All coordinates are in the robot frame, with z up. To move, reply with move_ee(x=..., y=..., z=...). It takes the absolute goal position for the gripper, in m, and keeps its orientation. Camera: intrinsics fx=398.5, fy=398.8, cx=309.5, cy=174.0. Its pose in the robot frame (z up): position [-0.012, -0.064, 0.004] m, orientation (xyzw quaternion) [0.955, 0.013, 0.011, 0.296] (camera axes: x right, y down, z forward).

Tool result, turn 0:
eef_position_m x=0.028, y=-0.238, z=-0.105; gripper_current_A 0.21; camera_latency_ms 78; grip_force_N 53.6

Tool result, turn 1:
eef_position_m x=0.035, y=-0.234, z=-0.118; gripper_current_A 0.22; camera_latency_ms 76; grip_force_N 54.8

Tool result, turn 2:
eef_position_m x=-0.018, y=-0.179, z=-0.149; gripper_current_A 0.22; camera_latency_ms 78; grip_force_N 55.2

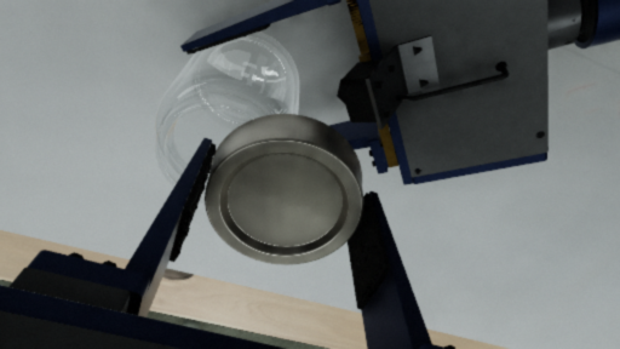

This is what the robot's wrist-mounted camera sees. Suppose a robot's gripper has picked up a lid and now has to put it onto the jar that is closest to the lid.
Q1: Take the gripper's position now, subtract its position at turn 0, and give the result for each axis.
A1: x=-0.046, y=0.059, z=-0.044
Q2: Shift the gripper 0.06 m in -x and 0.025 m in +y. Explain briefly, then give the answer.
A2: Now at x=-0.018, y=-0.179, z=-0.149
Move by x=-0.060, y=0.025, z=0.000
x: -0.018 - 0.060 = -0.078
y: -0.179 + 0.025 = -0.154
z: -0.149 + 0.000 = -0.149
=> move_ee(x=-0.078, y=-0.154, z=-0.149)
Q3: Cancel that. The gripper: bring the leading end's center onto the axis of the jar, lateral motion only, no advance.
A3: move_ee(x=-0.051, y=-0.171, z=-0.149)
